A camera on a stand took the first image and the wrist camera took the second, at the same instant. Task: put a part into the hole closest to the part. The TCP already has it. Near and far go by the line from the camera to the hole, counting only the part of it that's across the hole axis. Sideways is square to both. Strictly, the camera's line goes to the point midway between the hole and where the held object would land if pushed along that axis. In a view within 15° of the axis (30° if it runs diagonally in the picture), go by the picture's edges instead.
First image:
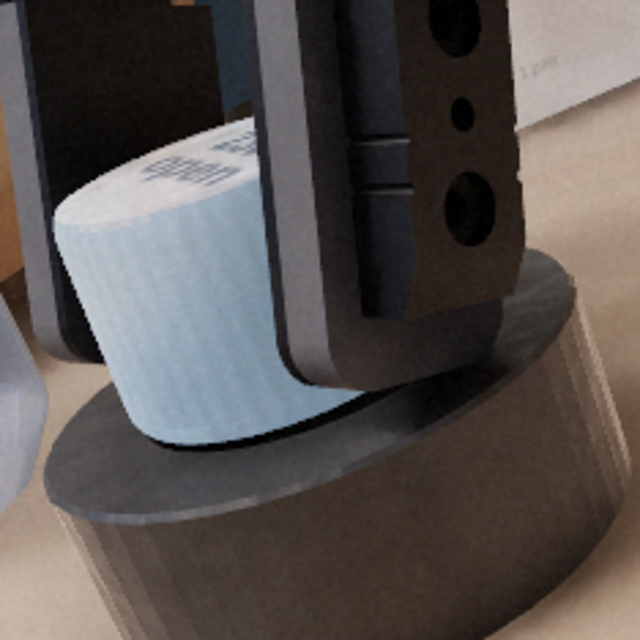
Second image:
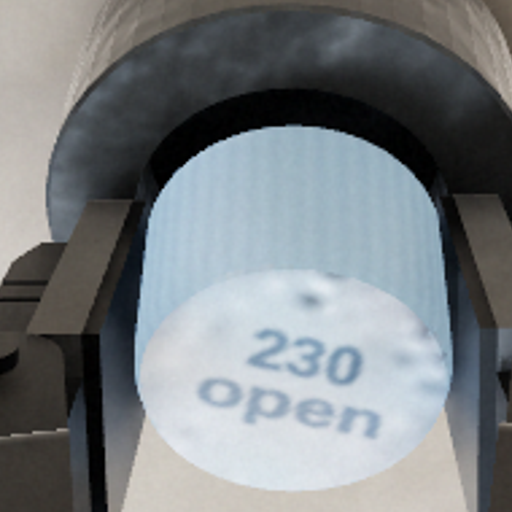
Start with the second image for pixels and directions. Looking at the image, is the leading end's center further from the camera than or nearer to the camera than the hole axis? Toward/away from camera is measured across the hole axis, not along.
further
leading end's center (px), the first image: [295, 357]
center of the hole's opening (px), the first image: [313, 357]
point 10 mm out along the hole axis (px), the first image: [279, 271]
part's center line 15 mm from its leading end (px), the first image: [242, 225]
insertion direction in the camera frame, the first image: [0.27, 0.90, 0.35]
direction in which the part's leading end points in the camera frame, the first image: [0.27, 0.89, 0.36]
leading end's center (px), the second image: [294, 241]
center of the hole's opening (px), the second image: [292, 219]
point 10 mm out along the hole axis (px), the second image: [290, 278]
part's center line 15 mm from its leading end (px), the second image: [293, 335]
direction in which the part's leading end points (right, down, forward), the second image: [0.00, -0.50, 0.87]
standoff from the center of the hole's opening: 1.3 mm
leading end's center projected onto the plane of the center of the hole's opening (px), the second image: [294, 234]
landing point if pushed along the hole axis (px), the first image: [300, 367]

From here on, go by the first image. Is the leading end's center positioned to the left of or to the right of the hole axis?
left
